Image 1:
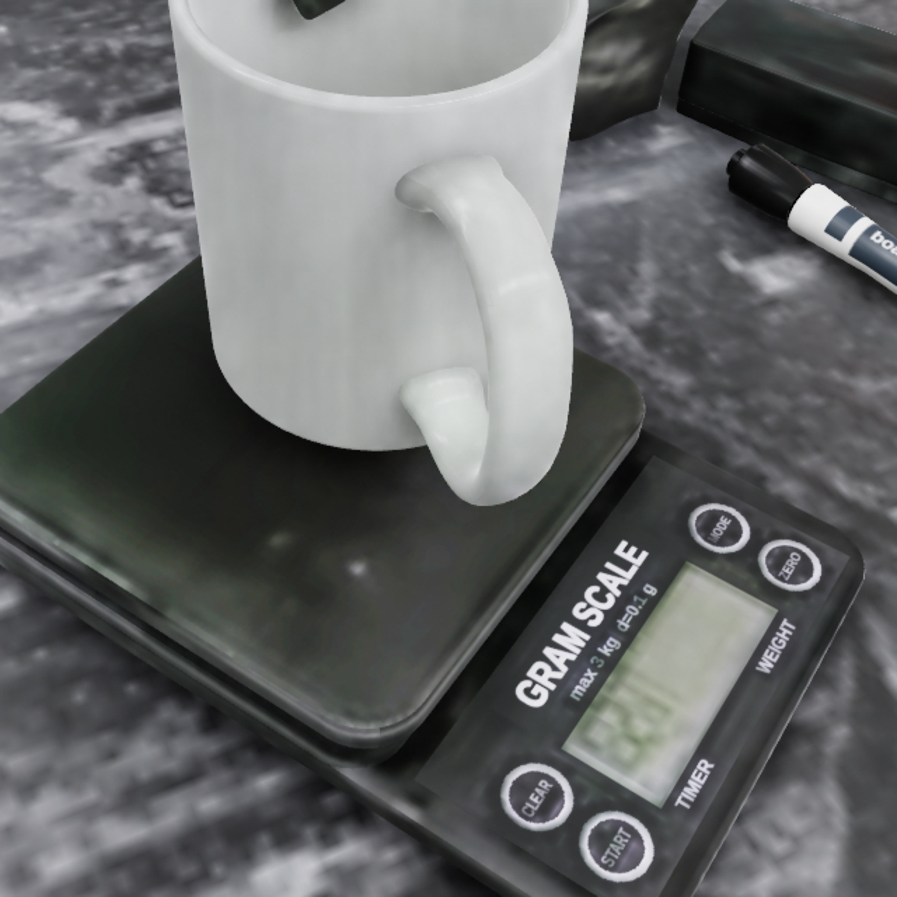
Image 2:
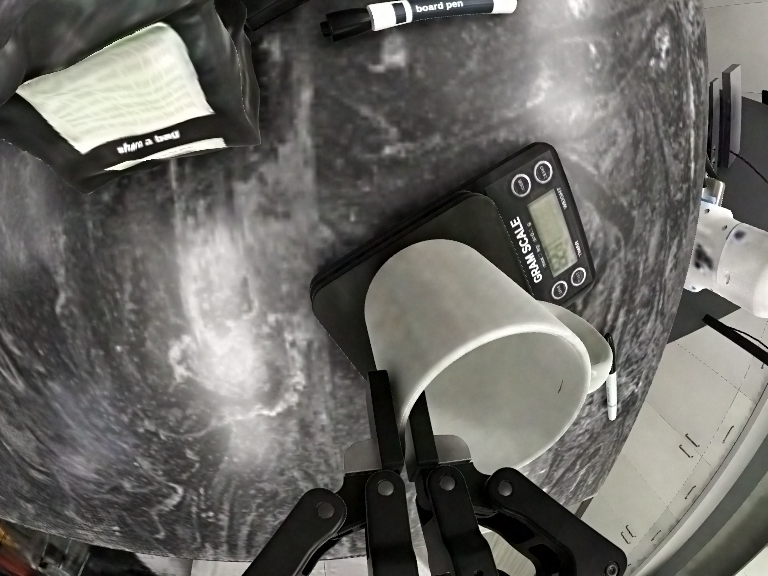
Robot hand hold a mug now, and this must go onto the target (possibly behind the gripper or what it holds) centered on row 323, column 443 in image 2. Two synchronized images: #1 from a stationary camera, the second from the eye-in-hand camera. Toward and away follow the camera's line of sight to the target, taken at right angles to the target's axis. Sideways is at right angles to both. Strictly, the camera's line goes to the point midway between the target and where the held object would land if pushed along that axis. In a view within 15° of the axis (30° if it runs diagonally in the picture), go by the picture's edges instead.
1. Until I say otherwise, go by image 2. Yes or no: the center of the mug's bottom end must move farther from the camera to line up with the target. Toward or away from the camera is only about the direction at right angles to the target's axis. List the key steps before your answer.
Image 2: leading end at (432, 304), target at (443, 323)
Image 1: leading end at (375, 332), target at (318, 426)
Let g be the gap along the axis, d the offset away from image 2's camera, and s the offset to the right in image 2
s ≈ 1.1 mm
In image 2 it looks -12.3 mm out along the axis: 0.56 g + 0.83 d = -12.3
In image 1 it looks 23.4 mm out along the axis: 0.66 g - 0.63 d - 0.41 s = 23.4
Solving: g = 13.4 mm, d = -23.8 mm
Final answer: yes
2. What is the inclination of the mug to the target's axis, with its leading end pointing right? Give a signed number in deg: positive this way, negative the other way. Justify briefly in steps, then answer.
Leading end at (432, 304)
50 mm back along its center line: (462, 352)
If it were straight, that would be at (463, 349)
The difference has a component of 2.2 px left
At about 2.15 px/mm, that's 2.2 / 2.15 = 1.0 mm
Its tail end leans asin(1.0 / 50) = 1° that way, so its leading end points right
Final answer: 1
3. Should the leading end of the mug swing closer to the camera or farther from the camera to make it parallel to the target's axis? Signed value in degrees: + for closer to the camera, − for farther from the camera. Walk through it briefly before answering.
If it were straight, the mug would be seen about 31° from end-on
It's seen about 32° from end-on
Its tail end leans 32 - 31 = 1° farther from the camera, so its leading end points closer to the camera
Final answer: -1
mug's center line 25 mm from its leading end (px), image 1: (376, 256)
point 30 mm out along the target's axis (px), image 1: (318, 339)
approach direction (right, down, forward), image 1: [-0.08, 0.65, 0.76]
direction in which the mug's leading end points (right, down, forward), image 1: [-0.05, 0.65, 0.76]
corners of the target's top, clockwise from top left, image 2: (300, 300), (487, 185), (550, 338), (404, 427)
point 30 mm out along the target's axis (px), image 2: (459, 347)
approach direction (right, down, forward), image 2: [-0.17, -0.38, 0.91]
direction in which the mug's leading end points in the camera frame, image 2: [-0.17, -0.41, 0.90]
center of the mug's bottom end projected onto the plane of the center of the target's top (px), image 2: (426, 295)
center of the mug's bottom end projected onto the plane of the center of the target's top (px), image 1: (373, 369)
